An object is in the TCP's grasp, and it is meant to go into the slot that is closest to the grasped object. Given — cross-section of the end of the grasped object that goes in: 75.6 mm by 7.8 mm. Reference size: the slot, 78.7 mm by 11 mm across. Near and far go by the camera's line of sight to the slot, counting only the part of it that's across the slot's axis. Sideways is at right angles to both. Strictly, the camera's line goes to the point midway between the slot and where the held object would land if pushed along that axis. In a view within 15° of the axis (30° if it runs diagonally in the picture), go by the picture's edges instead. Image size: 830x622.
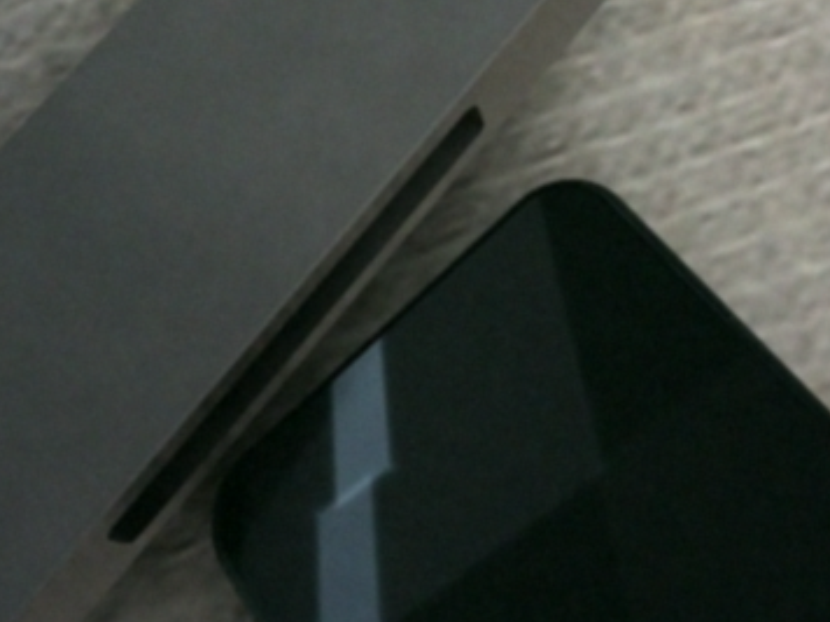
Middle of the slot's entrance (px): [306, 319]
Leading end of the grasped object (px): [386, 332]
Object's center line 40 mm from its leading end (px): [556, 555]
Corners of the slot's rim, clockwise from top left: [475, 100], [485, 126], [133, 544], [101, 539]
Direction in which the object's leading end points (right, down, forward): [-0.56, -0.60, 0.57]
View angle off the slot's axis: 70.2°
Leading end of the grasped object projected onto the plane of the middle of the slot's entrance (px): [343, 295]
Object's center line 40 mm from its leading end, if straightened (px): [606, 519]

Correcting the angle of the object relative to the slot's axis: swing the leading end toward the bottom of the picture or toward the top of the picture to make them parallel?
Down

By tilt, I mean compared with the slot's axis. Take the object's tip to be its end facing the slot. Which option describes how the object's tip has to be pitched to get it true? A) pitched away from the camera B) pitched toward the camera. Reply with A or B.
B

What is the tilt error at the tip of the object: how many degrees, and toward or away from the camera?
10.7° away from the camera

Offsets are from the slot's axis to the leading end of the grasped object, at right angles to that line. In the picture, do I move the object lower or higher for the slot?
Move it lower in the picture.

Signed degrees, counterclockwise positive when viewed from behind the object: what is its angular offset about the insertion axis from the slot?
+6.1

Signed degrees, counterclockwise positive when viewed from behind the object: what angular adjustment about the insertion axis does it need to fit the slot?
-6.1

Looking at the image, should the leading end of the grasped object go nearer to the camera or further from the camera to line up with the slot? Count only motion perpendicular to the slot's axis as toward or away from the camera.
Nearer
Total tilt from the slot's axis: 15.4°
